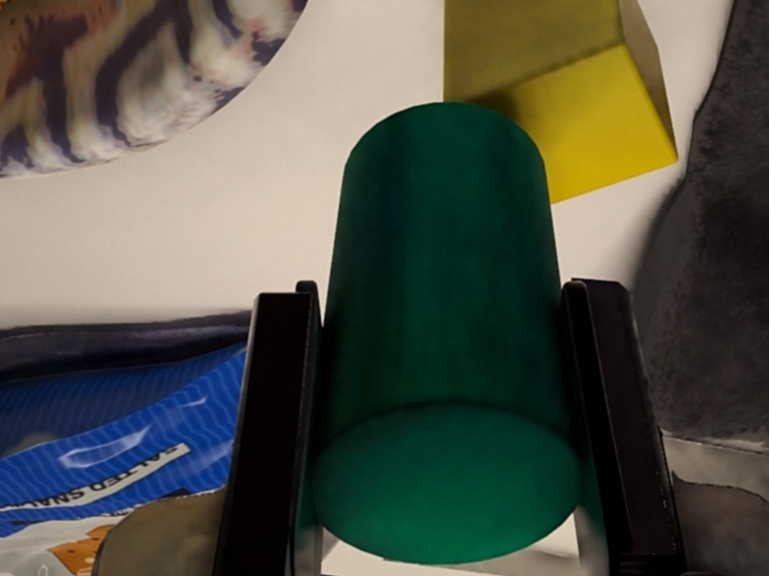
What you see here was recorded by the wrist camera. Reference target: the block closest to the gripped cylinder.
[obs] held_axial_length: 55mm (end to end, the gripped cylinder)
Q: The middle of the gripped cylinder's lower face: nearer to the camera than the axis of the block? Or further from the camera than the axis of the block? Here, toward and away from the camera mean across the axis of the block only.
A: nearer

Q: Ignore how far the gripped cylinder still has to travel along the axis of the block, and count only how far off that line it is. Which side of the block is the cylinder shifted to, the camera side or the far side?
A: The camera side, 3.3 mm.

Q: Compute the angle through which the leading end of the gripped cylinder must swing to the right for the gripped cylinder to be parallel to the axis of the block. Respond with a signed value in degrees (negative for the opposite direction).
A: 1

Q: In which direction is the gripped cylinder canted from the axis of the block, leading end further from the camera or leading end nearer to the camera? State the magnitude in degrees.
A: 10 degrees further

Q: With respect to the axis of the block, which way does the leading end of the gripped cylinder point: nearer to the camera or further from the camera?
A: further

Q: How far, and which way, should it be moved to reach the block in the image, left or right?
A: 19.0 mm right

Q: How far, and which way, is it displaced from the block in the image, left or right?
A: 19.0 mm left

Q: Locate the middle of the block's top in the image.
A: [564, 139]

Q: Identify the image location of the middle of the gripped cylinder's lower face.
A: [444, 183]

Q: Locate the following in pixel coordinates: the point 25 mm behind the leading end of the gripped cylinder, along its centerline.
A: [447, 301]

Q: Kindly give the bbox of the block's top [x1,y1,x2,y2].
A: [440, 42, 680, 219]

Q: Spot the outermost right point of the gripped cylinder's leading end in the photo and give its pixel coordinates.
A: [546, 173]

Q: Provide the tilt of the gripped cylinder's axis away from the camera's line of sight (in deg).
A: 38

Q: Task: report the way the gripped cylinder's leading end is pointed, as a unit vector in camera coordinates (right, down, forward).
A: [-0.01, -0.64, 0.76]

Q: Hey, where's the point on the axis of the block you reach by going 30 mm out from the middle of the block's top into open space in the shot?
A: [586, 293]

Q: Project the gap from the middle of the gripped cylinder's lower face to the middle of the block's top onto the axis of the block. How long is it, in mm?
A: 10.1 mm

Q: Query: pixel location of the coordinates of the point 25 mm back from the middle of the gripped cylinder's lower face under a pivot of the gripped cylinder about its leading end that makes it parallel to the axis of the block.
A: [448, 321]

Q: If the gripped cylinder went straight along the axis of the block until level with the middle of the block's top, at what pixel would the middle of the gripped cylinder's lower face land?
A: [442, 135]
